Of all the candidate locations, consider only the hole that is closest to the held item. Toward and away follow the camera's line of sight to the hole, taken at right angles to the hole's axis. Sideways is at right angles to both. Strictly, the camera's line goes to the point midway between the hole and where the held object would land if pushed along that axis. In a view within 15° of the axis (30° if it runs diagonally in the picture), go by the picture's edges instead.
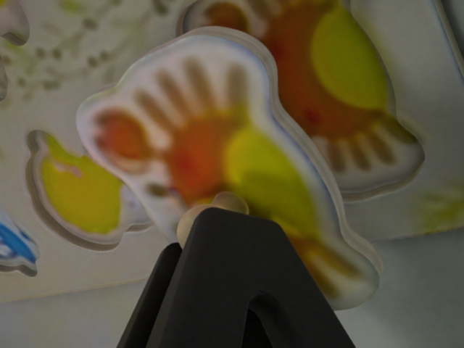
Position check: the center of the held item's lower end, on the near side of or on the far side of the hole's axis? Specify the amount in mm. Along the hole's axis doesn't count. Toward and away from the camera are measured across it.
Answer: Far side, 4.5 mm
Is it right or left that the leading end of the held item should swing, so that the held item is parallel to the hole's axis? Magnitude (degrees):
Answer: Right, 2°
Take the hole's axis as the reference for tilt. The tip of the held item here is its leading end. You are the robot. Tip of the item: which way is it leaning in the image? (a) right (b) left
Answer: b
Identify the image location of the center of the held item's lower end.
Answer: (229, 192)
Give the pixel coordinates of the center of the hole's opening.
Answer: (294, 97)
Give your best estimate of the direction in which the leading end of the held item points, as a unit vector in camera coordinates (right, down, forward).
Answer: [0.39, -0.57, 0.73]
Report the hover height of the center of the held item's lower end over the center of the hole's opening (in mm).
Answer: 32.1 mm
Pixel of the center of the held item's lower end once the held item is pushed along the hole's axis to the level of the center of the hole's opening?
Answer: (286, 112)
